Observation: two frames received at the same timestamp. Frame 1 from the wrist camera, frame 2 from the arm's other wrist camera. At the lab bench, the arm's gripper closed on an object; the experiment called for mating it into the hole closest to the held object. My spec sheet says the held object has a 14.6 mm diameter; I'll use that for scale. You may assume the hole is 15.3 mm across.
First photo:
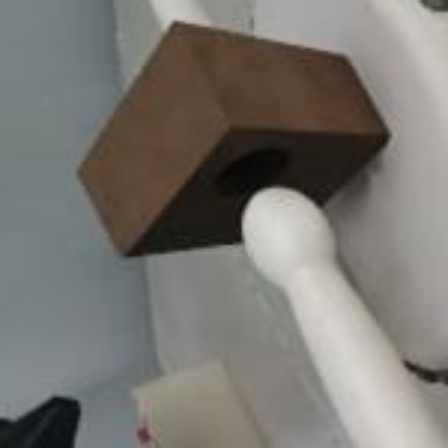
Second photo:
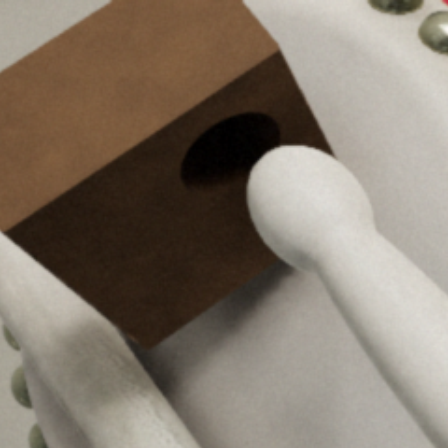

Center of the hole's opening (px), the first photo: (252, 172)
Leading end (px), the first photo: (263, 193)
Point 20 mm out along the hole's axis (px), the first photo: (303, 265)
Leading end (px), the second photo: (269, 160)
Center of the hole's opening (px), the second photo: (231, 154)
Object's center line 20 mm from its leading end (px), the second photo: (355, 264)
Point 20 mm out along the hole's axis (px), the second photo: (312, 257)
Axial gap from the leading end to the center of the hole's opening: 6.5 mm
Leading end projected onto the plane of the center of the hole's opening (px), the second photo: (242, 127)
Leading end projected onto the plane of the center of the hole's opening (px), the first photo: (246, 162)
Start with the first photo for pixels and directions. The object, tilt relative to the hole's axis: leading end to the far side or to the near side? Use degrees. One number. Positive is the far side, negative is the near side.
1
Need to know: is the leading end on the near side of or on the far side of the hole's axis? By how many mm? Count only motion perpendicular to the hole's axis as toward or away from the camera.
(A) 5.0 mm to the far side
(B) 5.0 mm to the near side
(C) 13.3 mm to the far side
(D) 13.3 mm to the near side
B
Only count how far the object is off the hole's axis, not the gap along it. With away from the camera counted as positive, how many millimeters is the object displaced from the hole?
-5.0 mm
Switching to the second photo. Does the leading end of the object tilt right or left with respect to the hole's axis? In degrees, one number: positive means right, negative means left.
-1
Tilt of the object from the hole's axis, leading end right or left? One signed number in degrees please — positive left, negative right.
1
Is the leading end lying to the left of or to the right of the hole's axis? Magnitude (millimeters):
Right, 3.5 mm
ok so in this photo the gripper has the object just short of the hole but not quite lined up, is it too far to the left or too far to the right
too far to the right
